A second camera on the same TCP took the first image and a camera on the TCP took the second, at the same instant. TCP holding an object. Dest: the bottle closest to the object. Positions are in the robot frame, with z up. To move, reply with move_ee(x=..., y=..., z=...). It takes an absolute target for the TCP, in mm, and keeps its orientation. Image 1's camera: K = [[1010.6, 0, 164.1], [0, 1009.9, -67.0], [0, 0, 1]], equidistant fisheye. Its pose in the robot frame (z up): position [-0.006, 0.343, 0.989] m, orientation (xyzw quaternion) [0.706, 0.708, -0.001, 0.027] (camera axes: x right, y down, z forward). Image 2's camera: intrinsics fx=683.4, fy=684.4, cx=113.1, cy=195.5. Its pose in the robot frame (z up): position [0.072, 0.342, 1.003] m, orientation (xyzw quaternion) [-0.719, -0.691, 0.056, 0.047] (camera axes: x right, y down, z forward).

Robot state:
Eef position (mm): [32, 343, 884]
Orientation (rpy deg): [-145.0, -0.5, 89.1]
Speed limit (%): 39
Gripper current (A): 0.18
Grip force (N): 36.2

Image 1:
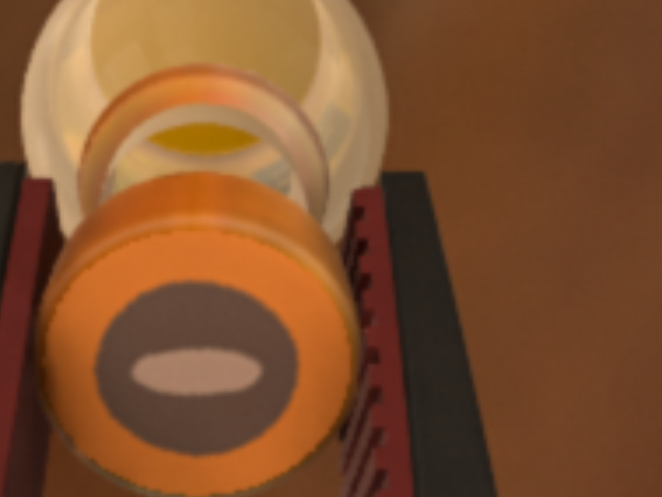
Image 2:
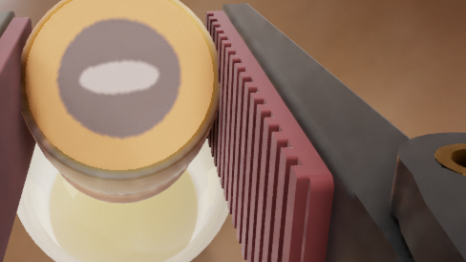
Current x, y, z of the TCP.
[32, 343, 884]

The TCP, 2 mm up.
move_ee(x=32, y=343, z=886)

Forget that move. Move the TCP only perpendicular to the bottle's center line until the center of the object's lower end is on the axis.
move_ee(x=28, y=343, z=884)
